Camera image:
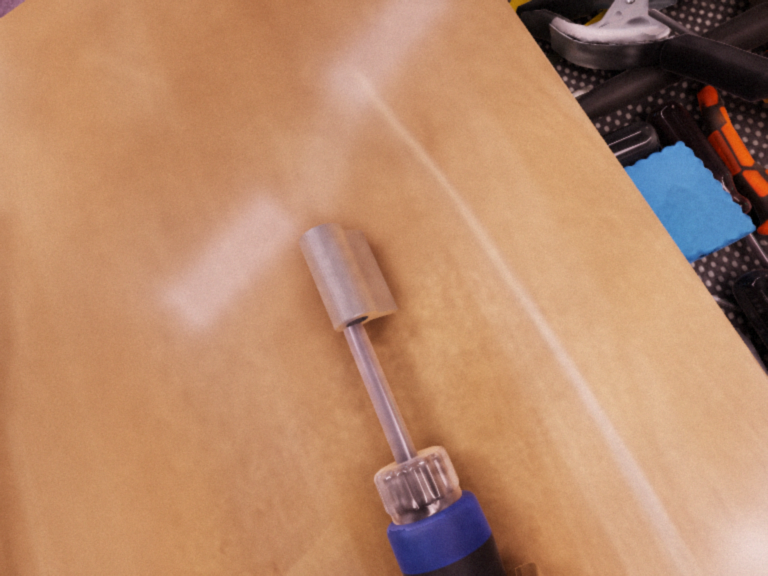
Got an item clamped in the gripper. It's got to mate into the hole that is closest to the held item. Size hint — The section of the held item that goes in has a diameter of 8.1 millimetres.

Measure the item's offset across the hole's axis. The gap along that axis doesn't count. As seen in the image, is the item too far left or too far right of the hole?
Too far left
